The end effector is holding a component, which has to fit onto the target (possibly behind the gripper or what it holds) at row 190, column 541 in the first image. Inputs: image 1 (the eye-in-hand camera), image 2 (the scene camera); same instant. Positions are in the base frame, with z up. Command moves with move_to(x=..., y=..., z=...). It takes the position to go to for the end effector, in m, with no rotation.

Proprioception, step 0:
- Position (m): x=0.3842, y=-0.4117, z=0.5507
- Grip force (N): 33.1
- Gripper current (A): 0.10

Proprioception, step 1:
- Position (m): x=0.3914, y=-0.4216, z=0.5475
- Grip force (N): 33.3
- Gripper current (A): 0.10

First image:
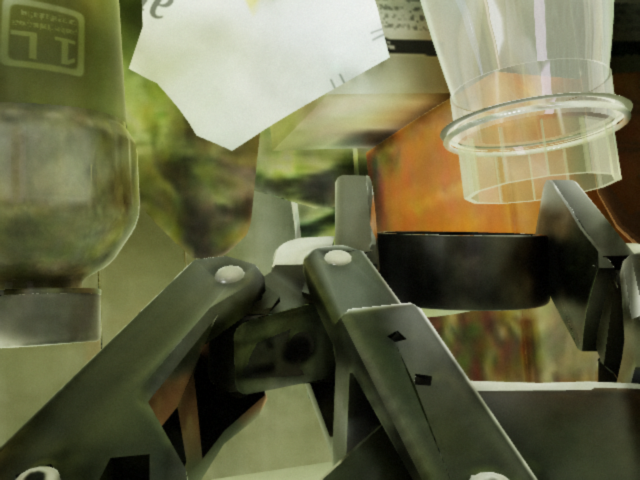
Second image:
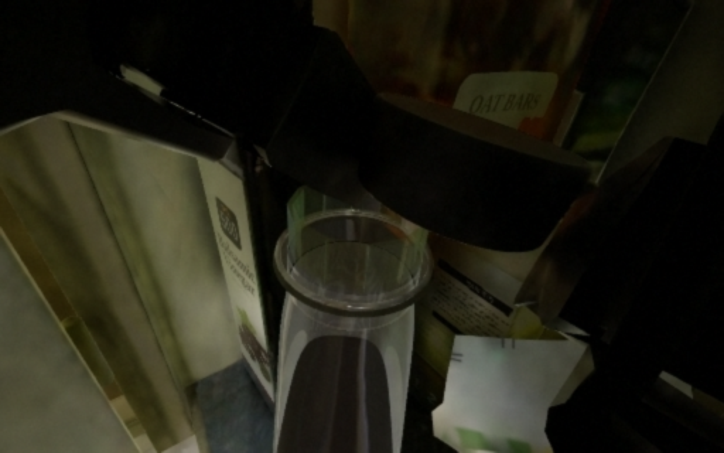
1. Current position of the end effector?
x=0.3914, y=-0.4216, z=0.5475
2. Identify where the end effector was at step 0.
x=0.3842, y=-0.4117, z=0.5507
